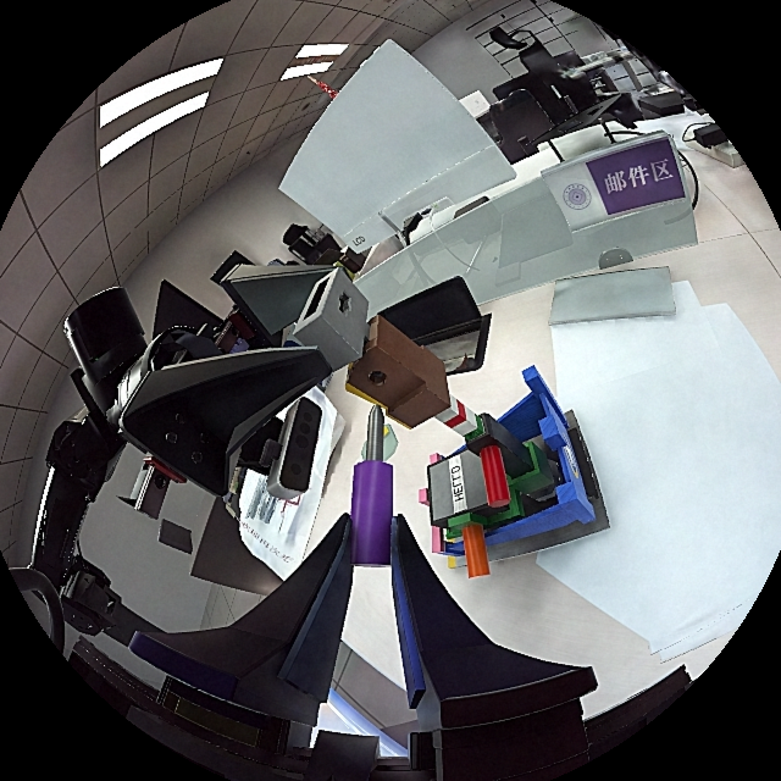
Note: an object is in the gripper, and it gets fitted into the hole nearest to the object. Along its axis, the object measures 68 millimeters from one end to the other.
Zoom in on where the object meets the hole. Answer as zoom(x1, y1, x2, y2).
zoom(320, 310, 460, 450)
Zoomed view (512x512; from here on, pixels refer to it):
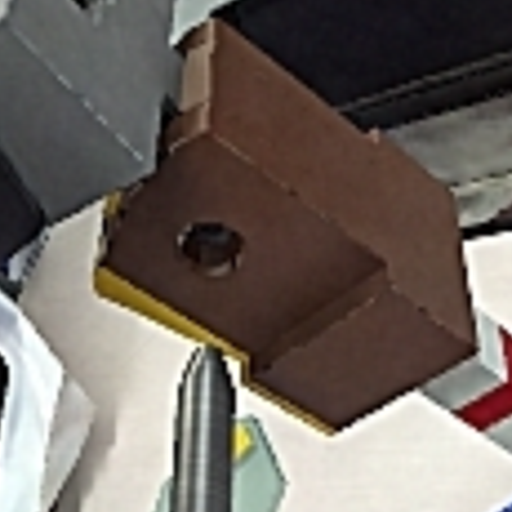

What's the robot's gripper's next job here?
Swing the object's rear end 4 deg to the near side, pivoting on its leading end. Shift the object 6.7 mm to the near side. Then push it straight in.
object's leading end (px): [208, 351]
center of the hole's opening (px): [210, 249]
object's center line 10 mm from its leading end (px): [205, 420]
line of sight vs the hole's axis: 45 deg
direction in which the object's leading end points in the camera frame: [0.01, -0.78, 0.63]
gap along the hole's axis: 10.9 mm
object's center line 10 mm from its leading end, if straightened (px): [205, 417]
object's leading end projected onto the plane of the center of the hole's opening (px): [211, 285]
